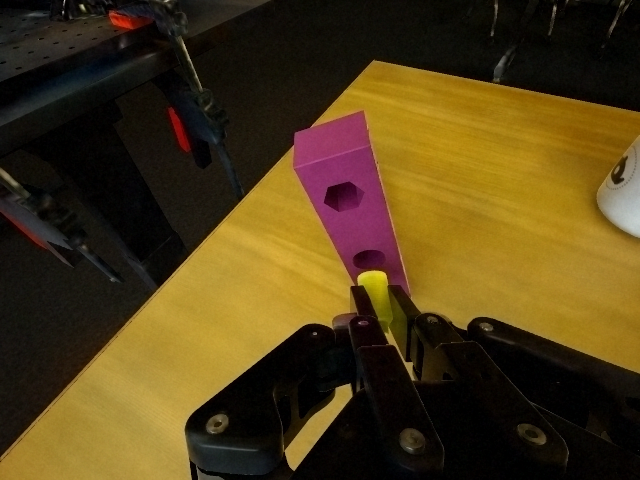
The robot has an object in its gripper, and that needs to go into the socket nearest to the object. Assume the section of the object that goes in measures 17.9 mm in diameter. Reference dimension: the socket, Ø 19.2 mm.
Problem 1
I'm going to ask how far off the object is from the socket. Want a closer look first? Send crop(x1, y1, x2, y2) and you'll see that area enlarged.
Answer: crop(310, 220, 410, 320)
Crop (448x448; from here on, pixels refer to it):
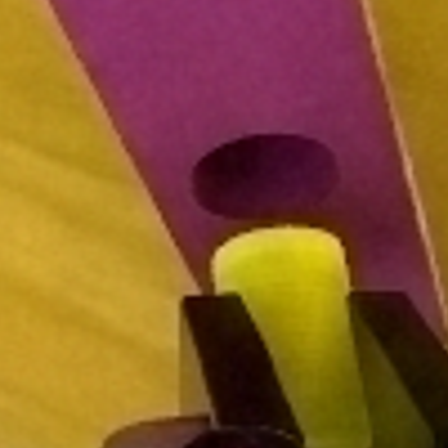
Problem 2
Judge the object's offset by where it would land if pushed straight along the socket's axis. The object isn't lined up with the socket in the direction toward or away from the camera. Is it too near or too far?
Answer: Too far
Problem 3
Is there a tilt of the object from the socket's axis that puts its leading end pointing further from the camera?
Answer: No
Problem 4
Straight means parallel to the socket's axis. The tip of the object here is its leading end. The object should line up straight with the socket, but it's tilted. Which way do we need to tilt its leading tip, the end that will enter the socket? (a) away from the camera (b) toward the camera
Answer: a
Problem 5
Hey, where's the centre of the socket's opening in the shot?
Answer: [264, 179]
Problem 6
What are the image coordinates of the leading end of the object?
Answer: [277, 255]
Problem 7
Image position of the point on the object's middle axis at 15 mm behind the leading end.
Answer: [292, 370]
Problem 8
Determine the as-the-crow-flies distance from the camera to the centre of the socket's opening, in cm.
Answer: 18.3 cm
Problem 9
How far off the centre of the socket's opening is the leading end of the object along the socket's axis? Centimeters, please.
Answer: 1.0 cm
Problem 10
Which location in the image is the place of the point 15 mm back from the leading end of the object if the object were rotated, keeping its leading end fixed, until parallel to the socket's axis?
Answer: [292, 365]
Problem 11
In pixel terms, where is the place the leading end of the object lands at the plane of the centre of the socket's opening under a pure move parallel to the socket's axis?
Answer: [267, 185]
